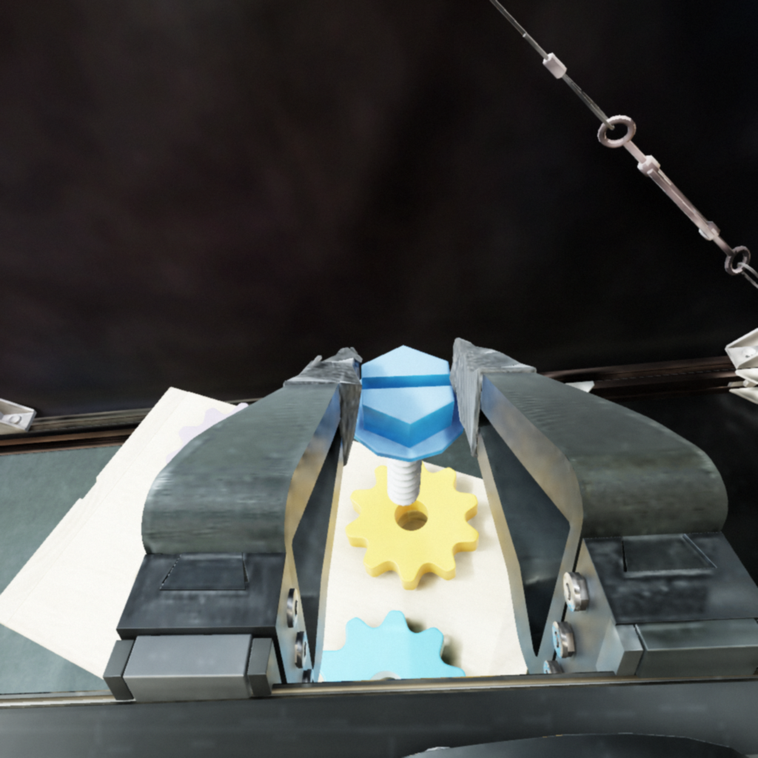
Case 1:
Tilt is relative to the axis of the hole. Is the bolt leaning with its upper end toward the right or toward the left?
Its upper end is leaning toward the right.

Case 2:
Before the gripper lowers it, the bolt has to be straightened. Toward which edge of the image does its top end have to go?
Left

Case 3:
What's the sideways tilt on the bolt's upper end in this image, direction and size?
Right, 5.4°

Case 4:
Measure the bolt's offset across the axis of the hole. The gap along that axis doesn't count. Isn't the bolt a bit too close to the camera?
Yes

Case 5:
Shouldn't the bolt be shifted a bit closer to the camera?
No

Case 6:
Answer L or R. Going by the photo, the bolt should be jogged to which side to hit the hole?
R

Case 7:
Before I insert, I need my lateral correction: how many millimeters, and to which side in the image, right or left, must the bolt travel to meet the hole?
1.5 mm, right

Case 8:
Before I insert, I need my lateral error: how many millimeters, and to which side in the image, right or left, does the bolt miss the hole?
1.5 mm, left
